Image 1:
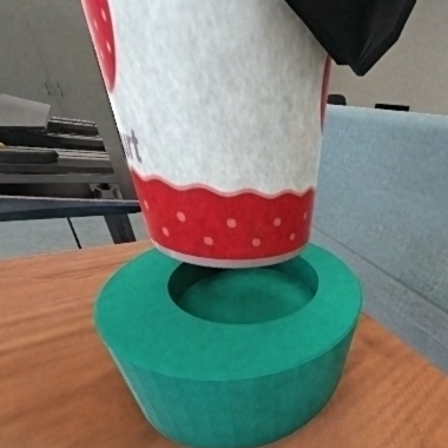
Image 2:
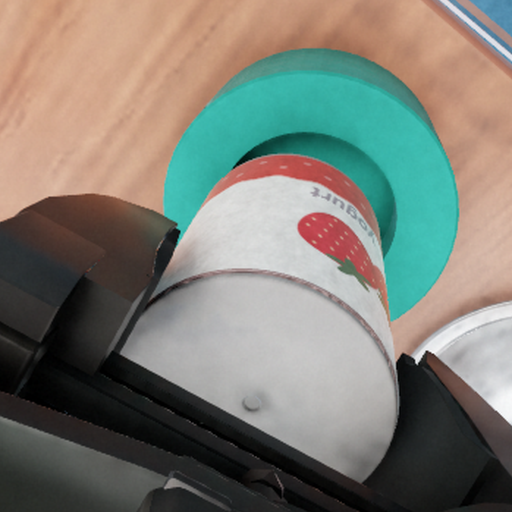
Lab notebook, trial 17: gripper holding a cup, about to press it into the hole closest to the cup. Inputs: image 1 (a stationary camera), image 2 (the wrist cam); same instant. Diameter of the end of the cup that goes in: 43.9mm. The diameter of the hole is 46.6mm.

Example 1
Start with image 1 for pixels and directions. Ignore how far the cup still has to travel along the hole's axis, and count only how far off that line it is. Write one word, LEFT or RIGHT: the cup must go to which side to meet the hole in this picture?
RIGHT
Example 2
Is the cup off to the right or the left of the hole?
It's off to the left.
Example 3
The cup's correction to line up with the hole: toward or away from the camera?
Toward
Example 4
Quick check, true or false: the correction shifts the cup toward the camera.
True
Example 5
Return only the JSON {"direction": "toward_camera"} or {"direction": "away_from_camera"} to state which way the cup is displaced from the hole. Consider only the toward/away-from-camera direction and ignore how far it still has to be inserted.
{"direction": "away_from_camera"}
